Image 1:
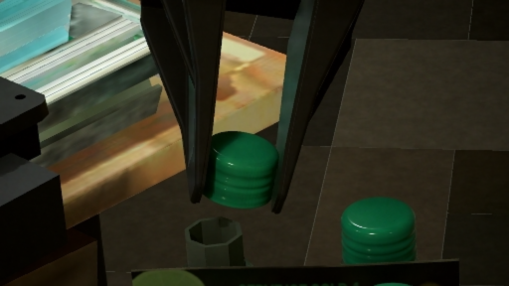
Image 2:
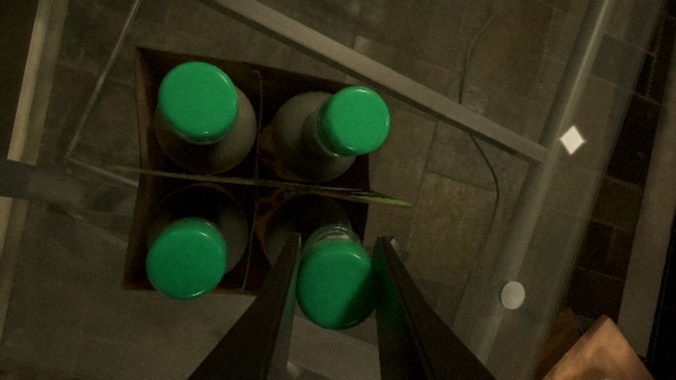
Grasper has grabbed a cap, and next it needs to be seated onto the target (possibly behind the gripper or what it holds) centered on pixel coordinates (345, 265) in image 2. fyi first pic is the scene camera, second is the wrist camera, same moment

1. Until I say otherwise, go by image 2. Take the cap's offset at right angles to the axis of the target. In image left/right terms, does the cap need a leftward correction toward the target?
No

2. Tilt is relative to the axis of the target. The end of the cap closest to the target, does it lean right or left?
It leans right.
